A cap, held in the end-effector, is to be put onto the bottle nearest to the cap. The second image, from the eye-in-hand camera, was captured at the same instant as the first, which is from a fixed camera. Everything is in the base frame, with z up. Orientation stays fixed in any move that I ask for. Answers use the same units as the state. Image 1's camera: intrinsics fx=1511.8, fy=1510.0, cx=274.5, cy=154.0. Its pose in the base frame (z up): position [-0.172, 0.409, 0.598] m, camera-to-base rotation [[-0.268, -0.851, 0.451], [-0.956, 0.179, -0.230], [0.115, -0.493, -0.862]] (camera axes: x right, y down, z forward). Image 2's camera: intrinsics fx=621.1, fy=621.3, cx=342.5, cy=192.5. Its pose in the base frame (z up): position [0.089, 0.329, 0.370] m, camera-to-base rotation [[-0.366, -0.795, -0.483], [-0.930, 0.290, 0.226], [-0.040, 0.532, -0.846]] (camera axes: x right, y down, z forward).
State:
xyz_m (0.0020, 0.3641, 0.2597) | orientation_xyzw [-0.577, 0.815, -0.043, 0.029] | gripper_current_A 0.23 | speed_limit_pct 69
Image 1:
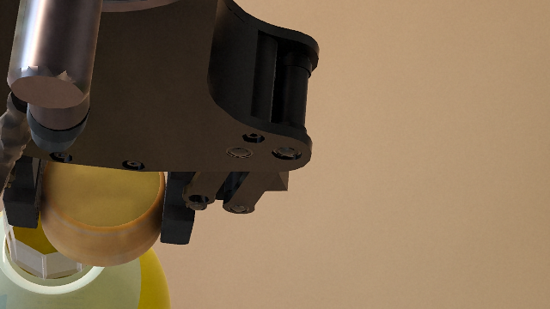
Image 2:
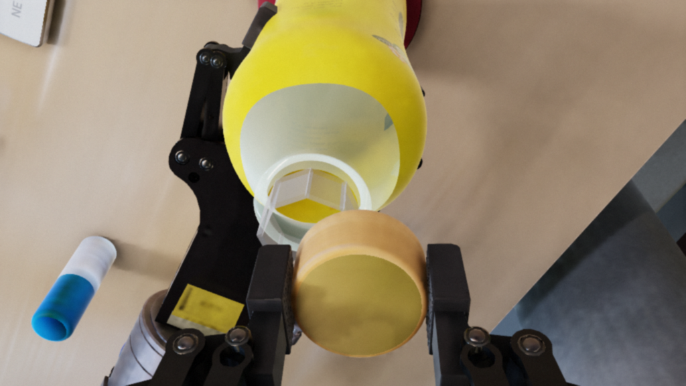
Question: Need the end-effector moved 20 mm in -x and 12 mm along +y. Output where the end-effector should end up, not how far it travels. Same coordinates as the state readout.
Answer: (-0.0180, 0.3761, 0.2597)
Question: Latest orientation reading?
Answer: [-0.577, 0.815, -0.043, 0.029]
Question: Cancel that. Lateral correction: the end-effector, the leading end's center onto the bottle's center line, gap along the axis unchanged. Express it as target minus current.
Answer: (0.0068, 0.0116, 0.0000)
